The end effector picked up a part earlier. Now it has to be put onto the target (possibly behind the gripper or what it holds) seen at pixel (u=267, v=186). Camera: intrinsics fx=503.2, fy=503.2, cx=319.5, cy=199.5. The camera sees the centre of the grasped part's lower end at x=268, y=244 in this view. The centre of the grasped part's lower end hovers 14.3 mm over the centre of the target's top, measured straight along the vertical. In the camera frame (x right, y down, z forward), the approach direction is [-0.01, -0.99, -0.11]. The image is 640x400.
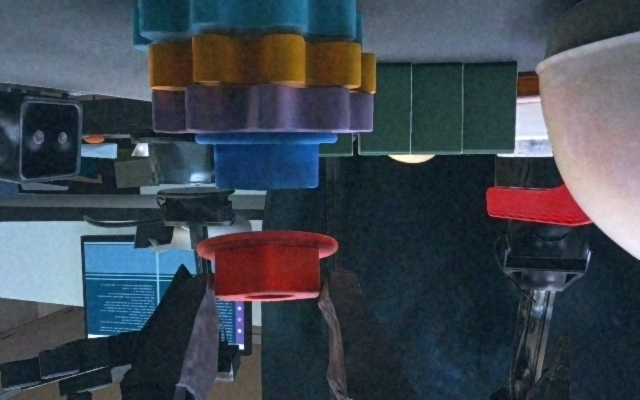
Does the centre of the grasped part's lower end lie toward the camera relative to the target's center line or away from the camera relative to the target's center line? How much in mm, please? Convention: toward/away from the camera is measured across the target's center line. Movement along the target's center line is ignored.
Hard to tell from this view: probably between 7.0 mm toward and 7.0 mm away. I'd look again from closer, or from another side.
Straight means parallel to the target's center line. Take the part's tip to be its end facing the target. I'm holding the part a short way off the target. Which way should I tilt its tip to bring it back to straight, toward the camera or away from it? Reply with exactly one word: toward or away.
toward
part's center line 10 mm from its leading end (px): x=269, y=284
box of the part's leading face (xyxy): [196, 229, 337, 255]
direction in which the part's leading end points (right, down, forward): [-0.04, -0.96, 0.26]
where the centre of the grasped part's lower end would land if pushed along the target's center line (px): x=267, y=186
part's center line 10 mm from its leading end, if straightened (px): x=269, y=283
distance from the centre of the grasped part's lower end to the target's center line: 1.8 mm
